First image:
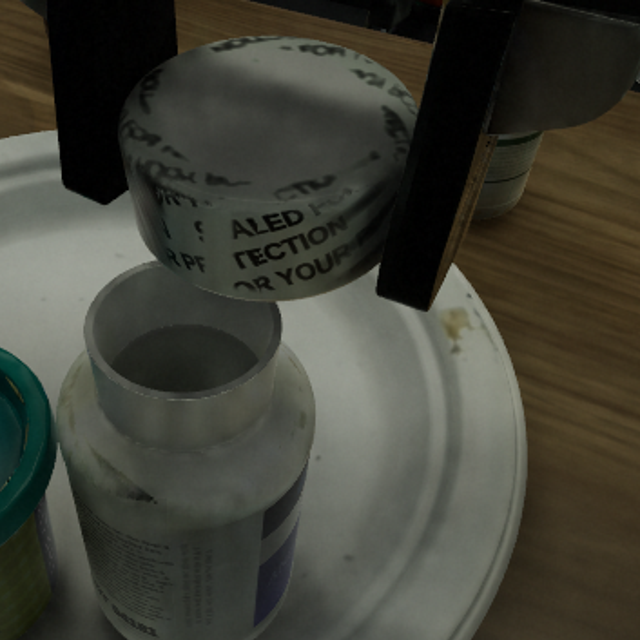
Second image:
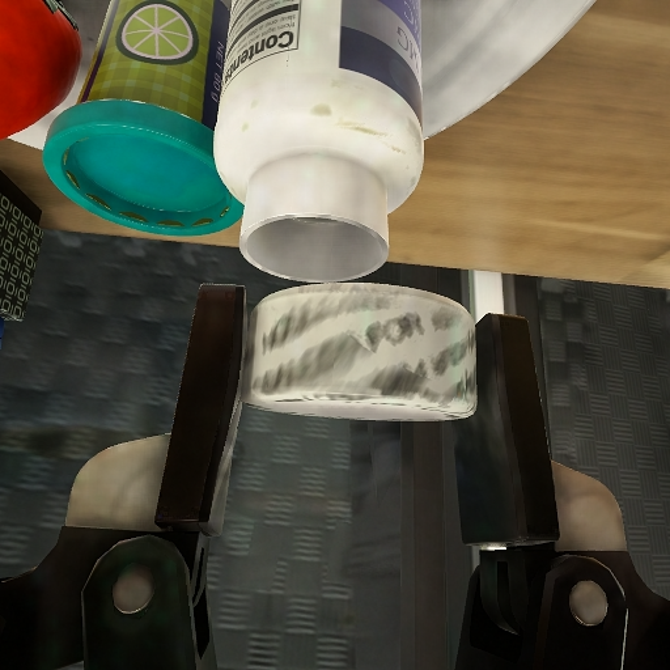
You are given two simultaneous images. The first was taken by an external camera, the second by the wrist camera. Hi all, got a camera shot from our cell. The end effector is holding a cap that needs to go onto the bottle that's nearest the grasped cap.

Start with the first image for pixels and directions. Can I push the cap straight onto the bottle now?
Not yet. Tilt the cap's tail end 3 degrees to the right and 3 degrees further from the camera, pivoting on its leading end. Shift the cap 0.0126 m to the left and 0.0065 m nearer to the camera. Then push it straight on.
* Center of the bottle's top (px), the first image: [183, 321]
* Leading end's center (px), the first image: [268, 210]
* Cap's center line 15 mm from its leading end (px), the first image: [269, 123]
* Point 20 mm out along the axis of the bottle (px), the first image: [179, 221]
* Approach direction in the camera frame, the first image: [0.00, 0.69, 0.73]
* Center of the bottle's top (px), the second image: [314, 253]
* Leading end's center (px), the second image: [362, 316]
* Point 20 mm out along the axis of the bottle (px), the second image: [309, 345]
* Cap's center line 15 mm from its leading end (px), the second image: [358, 400]
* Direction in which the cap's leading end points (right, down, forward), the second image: [0.06, -0.97, 0.24]
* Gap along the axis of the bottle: 0.0171 m
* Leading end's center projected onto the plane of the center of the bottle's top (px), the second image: [364, 230]
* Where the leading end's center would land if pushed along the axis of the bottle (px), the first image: [262, 294]

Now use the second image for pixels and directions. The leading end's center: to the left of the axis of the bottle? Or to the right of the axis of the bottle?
Right

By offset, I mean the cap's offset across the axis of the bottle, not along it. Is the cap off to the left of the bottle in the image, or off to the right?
It's off to the right.
